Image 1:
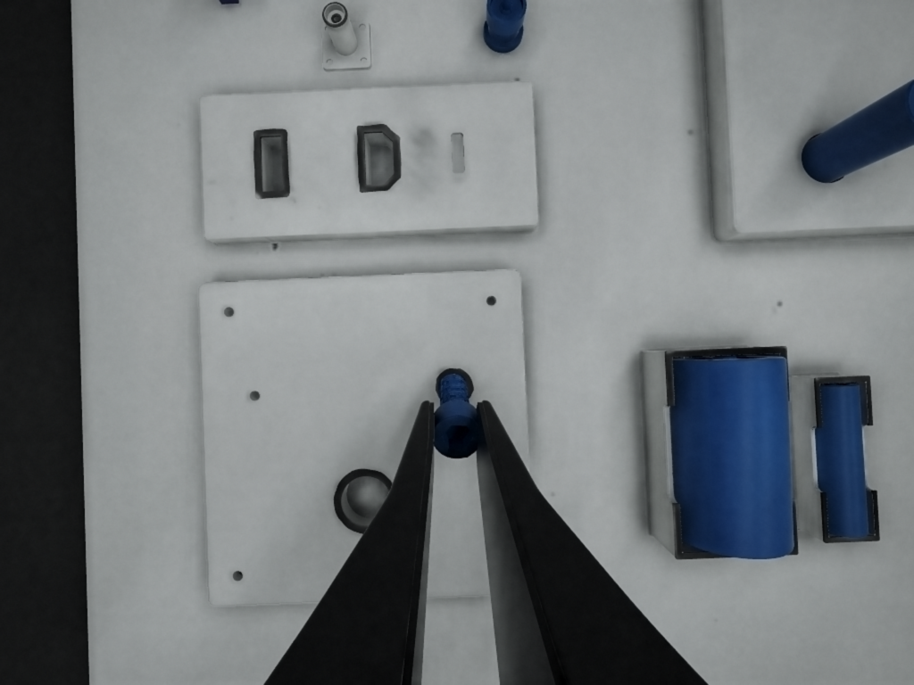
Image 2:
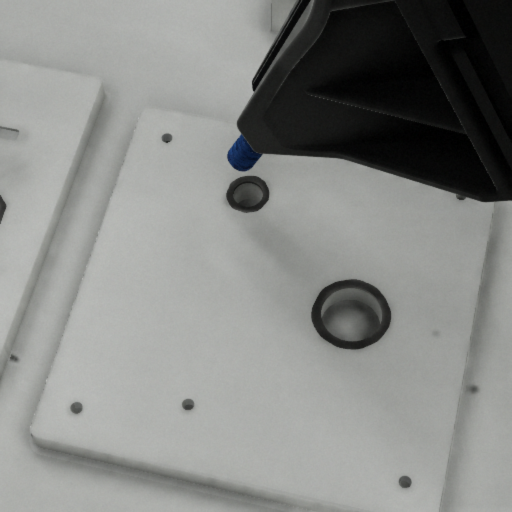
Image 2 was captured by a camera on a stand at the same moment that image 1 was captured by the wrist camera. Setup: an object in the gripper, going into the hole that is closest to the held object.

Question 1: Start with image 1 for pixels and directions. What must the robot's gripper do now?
Swing the object's rear end 2° left and 22° up in the image, pivoting on its leading end. Move the object 0.0018 m down in the image. Then guide it straight in.
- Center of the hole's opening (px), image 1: (454, 386)
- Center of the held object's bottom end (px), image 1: (452, 385)
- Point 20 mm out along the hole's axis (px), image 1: (453, 391)
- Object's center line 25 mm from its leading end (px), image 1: (455, 428)
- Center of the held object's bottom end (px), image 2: (240, 159)
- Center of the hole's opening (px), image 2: (248, 194)
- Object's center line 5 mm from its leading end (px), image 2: (246, 151)
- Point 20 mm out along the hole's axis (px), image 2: (246, 156)
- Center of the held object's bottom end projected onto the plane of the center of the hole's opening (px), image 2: (242, 193)
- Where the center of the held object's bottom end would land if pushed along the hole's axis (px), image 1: (453, 381)
